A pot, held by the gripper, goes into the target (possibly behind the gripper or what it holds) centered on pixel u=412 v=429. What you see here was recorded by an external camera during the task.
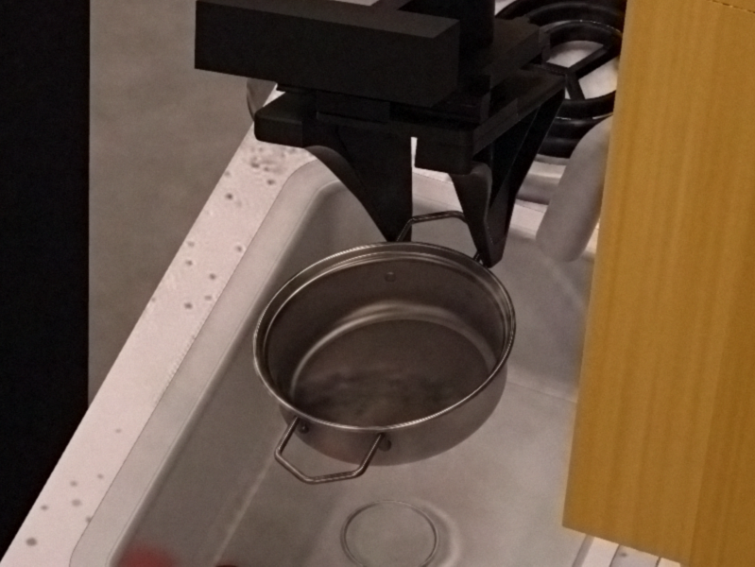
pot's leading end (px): (393, 389)
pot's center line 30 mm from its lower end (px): (383, 333)
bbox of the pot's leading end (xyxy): [286, 312, 501, 468]
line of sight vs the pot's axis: 45°
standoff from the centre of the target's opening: 13.2 mm
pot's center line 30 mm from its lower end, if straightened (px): (397, 335)
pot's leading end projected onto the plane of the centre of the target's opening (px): (391, 412)
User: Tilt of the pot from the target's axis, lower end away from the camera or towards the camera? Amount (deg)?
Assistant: towards, 1°
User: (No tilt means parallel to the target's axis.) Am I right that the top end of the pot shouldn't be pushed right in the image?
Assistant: No
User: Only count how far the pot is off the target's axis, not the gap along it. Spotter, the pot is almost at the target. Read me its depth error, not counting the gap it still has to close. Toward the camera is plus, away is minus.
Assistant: -7.5 mm
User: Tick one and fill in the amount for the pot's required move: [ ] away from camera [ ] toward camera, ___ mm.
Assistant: Toward camera, 7.5 mm
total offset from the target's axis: 11.4 mm
